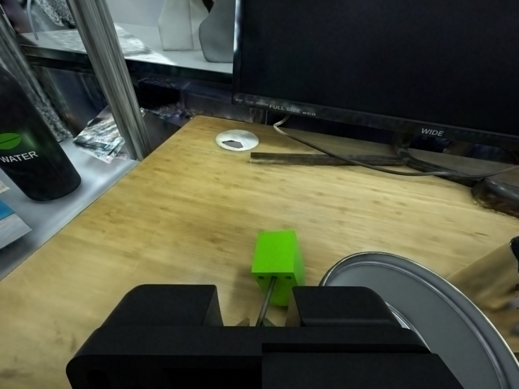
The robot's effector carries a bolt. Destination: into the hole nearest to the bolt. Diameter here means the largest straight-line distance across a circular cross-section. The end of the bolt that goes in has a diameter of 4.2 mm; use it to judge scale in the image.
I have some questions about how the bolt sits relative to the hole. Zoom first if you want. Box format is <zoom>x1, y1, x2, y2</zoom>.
<zoom>220, 230, 320, 330</zoom>
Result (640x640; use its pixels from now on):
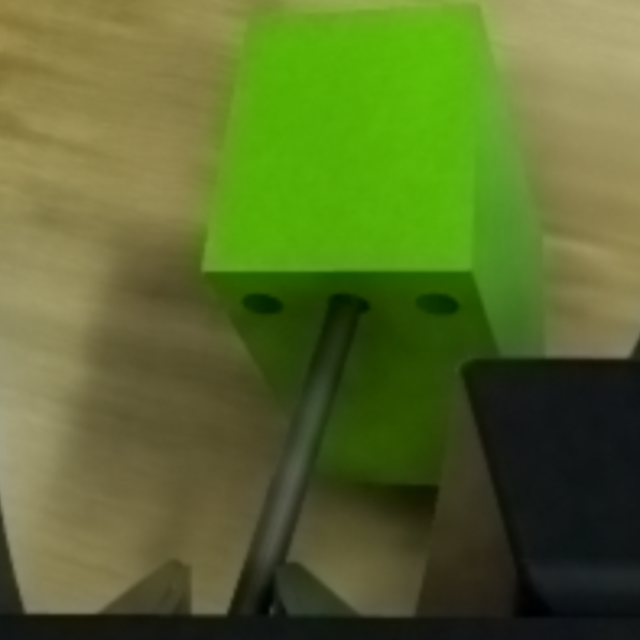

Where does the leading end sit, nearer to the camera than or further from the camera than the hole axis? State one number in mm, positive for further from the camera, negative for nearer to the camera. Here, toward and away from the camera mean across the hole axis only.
0

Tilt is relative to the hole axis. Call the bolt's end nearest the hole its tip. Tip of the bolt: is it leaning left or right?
Right.

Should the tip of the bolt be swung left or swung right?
It should be swung left.

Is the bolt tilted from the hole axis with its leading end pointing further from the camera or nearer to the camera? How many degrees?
8.9 deg further

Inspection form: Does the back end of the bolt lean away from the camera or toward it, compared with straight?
The back end leans 8.9° toward the camera.

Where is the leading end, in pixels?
[345, 307]

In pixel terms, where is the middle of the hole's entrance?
[348, 304]

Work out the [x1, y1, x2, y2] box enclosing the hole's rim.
[326, 293, 369, 314]

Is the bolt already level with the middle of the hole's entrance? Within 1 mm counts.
yes

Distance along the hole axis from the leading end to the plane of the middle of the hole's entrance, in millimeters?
1 mm

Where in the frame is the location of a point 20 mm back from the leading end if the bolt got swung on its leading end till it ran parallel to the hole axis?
[329, 470]

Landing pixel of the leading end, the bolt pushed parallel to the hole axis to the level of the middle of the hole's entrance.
[345, 302]

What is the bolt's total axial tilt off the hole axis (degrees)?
13.6
